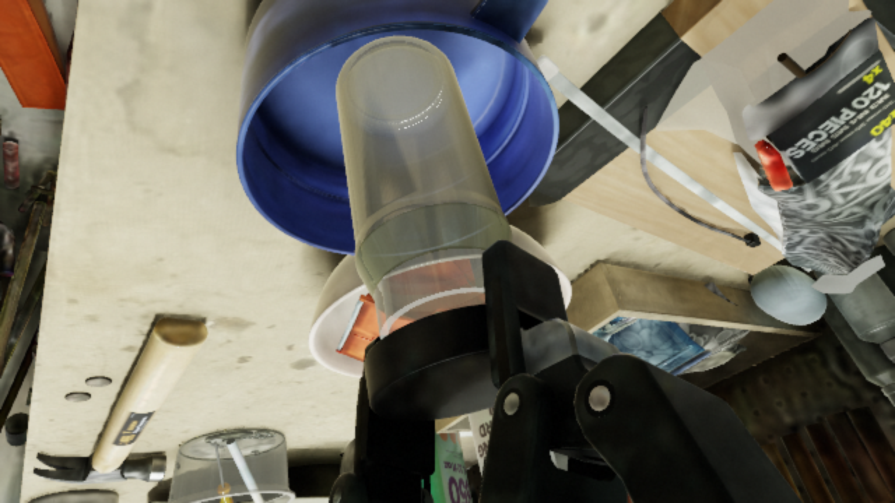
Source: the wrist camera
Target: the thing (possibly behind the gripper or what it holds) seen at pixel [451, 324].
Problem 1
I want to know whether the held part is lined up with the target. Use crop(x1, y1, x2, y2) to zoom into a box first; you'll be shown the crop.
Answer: crop(310, 190, 600, 480)
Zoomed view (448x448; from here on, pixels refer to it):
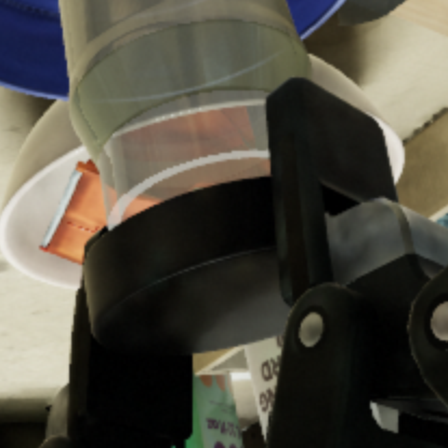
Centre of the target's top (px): (218, 208)
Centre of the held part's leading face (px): (227, 244)
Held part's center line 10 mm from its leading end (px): (241, 299)
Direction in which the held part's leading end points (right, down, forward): [-0.21, -0.82, 0.52]
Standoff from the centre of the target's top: 7.9 mm
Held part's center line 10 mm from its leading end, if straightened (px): (240, 299)
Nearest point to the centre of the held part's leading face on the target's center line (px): (228, 248)
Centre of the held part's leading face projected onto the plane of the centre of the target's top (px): (217, 203)
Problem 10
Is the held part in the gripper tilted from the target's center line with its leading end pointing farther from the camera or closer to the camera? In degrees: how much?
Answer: Closer, 1°
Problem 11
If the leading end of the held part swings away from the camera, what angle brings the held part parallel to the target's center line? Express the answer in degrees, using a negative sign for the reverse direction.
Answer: +1
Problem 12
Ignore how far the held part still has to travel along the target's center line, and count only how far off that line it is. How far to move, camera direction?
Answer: 1.8 mm away from the camera.
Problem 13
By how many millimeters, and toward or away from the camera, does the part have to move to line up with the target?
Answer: 1.8 mm away from the camera.
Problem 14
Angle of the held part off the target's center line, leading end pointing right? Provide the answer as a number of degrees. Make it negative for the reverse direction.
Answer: 0
